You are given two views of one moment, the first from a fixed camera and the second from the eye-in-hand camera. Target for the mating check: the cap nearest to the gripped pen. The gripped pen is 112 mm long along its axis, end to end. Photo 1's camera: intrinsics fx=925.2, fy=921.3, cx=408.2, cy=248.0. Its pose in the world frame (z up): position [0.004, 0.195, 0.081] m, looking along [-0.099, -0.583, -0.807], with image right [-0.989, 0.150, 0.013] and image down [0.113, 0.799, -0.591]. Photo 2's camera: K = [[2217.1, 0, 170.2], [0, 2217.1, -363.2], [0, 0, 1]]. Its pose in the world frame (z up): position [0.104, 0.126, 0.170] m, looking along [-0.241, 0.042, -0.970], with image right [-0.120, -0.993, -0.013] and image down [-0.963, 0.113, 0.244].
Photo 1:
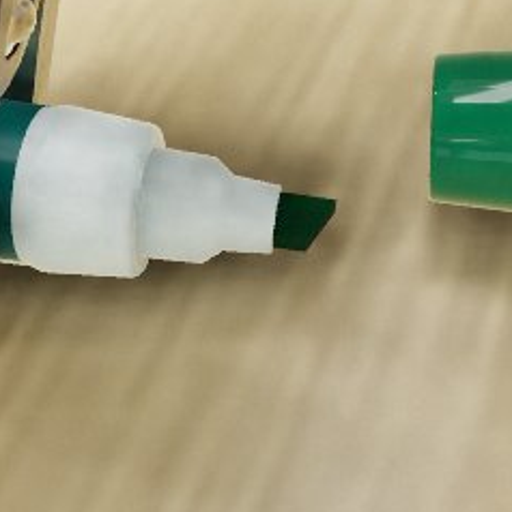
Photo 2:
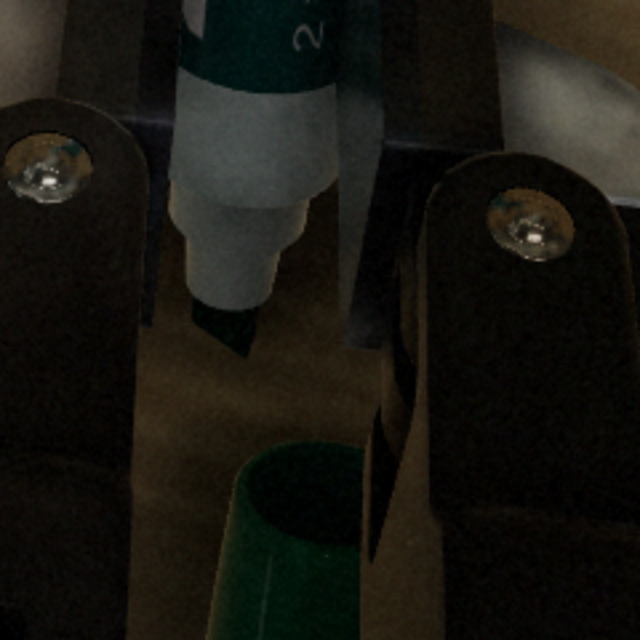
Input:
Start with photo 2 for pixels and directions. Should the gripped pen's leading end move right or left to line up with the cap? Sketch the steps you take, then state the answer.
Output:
Leading end at (233, 342), cap at (328, 492)
Gap along the axis ≈ 9.9 mm
Pushed straight in, it lands at (224, 446)
Its miss has a component of 107.7 px left
Scale that way ≈ 11.98 px/mm
Offset = 107.7 / 11.98 = 9.0 mm
Answer: Right

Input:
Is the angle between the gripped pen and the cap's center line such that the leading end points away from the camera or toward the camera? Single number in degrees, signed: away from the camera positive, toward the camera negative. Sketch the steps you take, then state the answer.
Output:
Leading end at (233, 342)
30 mm back along its center line: (270, 37)
If it were straight, that would be at (262, 11)
The difference has a component of 21.8 px toward the camera
At about 5.11 px/mm, that's 21.8 / 5.11 = 4.3 mm
Its rear end leans asin(4.3 / 30) = 8° that way, so its leading end points away from the camera
Answer: 8

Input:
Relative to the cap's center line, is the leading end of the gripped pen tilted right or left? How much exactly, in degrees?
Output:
2° left

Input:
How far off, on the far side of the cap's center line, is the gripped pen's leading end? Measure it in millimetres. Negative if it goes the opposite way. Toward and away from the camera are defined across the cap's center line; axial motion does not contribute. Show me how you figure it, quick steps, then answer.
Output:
Photo 2: leading end at (233, 342), cap at (328, 492)
Photo 1: leading end at (334, 219), cap at (431, 128)
Let g be the gap along the axis, d the offset away from photo 2's camera, and s the offset to the right in photo 2
s ≈ -9.0 mm
In photo 2 it looks 10.6 mm out along the axis: 0.82 g + 0.57 d + 0.02 s = 10.6
In photo 1 it looks 9.9 mm out along the axis: 1.0 g = 9.9
Solving: g = 9.9 mm, d = 4.7 mm
Answer: 4.7
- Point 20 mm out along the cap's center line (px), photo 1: (243, 121)
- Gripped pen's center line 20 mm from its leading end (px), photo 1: (142, 191)
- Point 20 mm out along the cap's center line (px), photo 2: (350, 275)
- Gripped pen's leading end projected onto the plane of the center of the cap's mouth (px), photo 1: (427, 222)

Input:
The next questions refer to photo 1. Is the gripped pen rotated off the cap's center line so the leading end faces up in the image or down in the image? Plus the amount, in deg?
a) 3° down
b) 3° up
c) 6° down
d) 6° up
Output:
c

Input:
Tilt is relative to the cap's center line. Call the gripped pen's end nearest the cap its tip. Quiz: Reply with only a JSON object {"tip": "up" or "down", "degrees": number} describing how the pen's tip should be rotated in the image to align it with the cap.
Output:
{"tip": "up", "degrees": 6}

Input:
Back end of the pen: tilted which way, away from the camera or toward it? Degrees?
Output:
Toward the camera, 6°
